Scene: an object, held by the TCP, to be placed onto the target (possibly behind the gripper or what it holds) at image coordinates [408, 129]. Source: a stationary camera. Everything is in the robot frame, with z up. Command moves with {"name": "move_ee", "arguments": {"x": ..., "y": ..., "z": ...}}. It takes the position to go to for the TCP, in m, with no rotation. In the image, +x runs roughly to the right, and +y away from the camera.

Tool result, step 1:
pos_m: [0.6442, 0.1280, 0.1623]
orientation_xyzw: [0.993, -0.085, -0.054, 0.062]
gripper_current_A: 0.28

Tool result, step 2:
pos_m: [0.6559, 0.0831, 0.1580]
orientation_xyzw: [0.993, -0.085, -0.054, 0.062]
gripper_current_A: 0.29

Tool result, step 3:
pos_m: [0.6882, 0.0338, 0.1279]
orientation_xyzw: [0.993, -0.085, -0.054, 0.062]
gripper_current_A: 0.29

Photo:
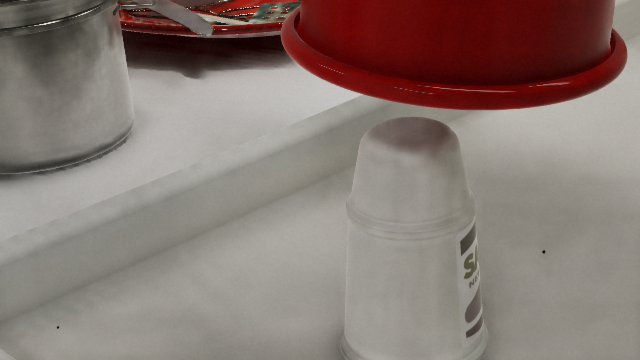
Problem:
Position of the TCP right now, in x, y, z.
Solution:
[0.6882, 0.0338, 0.1279]
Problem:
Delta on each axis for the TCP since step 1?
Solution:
[0.0440, -0.0942, -0.0344]
